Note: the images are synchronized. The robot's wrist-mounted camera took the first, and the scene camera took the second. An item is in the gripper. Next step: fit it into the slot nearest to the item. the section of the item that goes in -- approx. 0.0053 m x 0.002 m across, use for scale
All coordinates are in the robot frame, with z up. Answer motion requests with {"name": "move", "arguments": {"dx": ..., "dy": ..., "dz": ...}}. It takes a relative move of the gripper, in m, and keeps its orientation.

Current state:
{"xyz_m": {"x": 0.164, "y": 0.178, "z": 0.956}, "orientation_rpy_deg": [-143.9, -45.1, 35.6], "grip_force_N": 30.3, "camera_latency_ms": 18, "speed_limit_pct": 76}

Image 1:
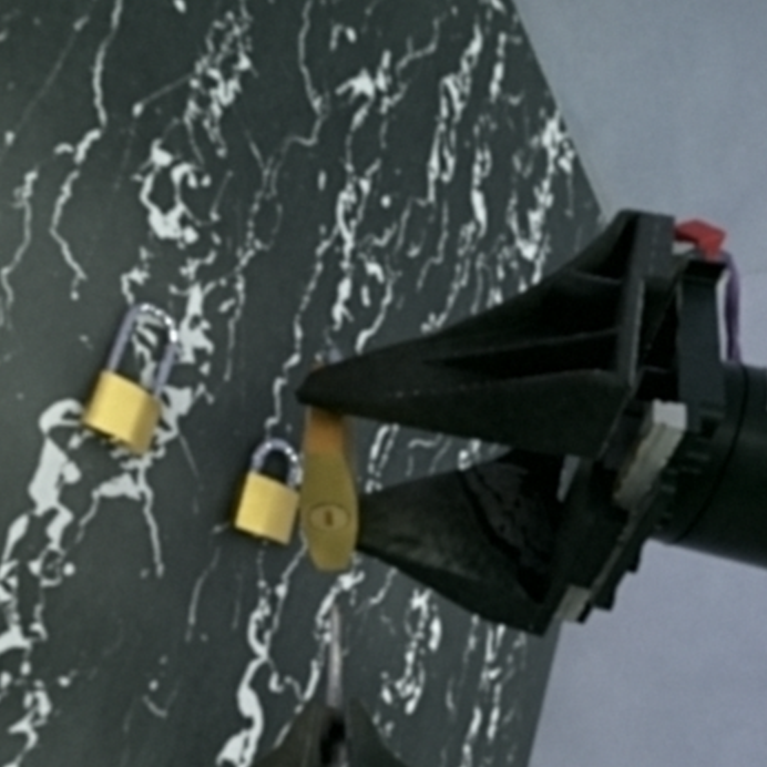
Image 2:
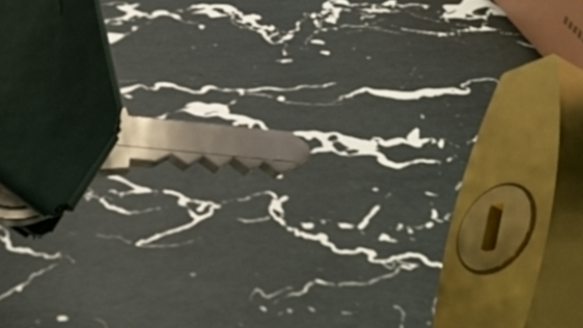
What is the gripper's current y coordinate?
0.178

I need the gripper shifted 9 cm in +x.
{"name": "move", "arguments": {"dx": 0.090, "dy": 0.000, "dz": 0.000}}
